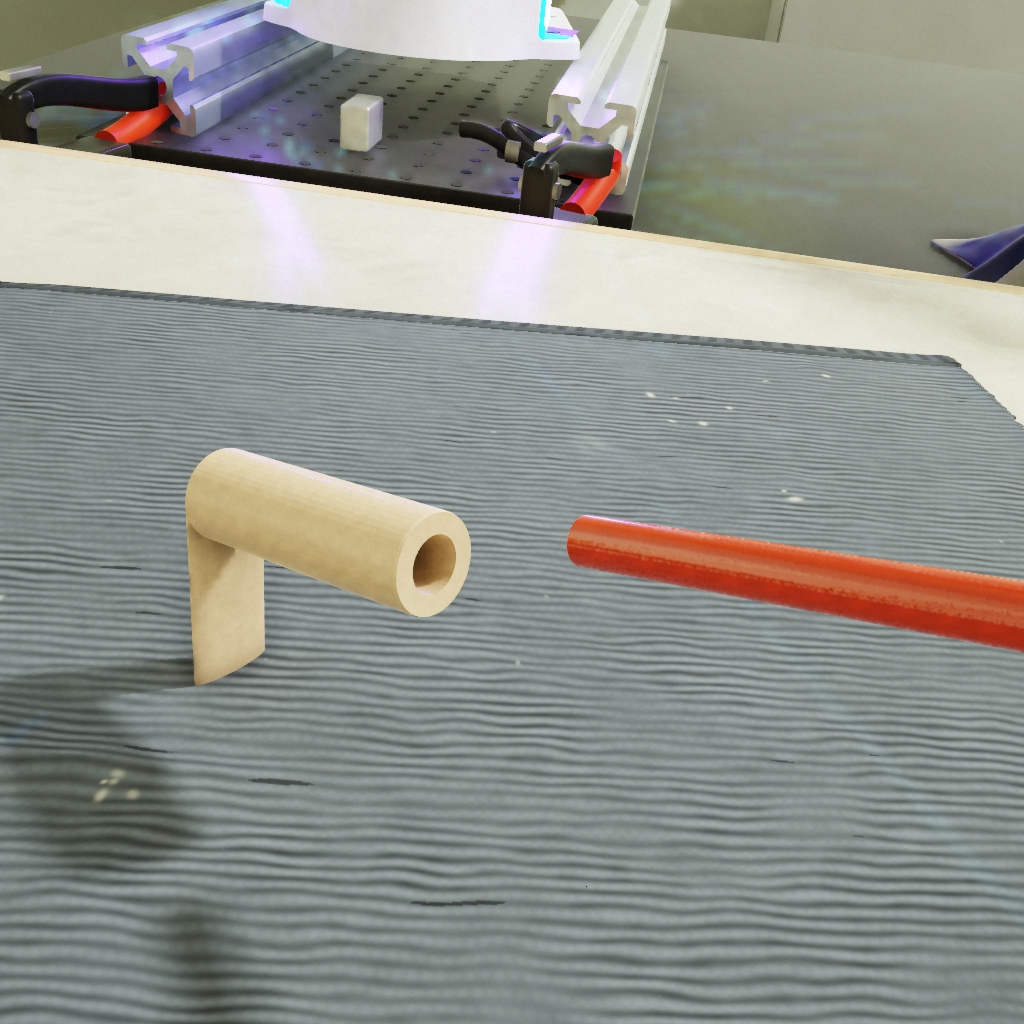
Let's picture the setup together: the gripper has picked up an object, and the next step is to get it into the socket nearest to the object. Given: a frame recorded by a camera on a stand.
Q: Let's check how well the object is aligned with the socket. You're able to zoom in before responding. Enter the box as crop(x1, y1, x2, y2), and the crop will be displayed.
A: crop(330, 280, 790, 740)
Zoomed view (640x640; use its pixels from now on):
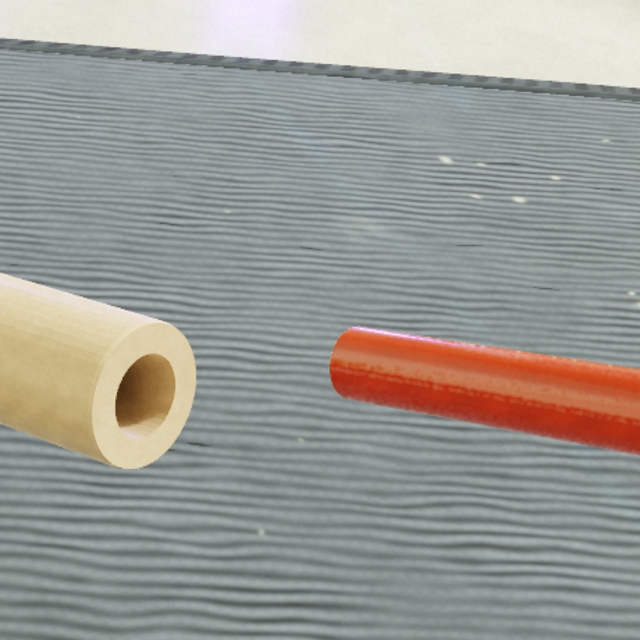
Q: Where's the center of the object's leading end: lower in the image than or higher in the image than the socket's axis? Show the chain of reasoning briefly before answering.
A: Leading end at (353, 362), socket at (145, 396)
Gap along the axis ≈ 21.8 mm
Pushed straight in, it lands at (192, 316)
Its miss has a component of 90.1 px toward the top of the picture
Scale that way ≈ 9.28 px/mm
Offset = 90.1 / 9.28 = 9.7 mm
Answer: higher
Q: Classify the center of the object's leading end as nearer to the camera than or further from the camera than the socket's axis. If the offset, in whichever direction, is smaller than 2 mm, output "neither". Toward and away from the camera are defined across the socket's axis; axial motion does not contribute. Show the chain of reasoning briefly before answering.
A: Leading end at (353, 362), socket at (145, 396)
Gap along the axis ≈ 21.8 mm
Pushed straight in, it lands at (192, 316)
Its miss has a component of 20.1 px further from the camera
Scale that way ≈ 5.92 px/mm
Offset = 20.1 / 5.92 = 3.4 mm
Answer: further
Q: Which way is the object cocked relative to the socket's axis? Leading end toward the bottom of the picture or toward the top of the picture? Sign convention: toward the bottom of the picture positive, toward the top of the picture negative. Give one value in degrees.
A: 5
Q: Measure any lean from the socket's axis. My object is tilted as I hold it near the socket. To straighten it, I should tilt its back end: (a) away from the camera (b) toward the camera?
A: a
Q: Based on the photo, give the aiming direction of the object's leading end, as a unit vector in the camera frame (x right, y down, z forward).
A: [-0.71, -0.11, 0.70]
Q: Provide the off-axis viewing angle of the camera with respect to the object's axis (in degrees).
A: 50
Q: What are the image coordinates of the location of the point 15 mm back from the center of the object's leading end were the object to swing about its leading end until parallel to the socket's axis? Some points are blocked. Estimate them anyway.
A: (480, 399)
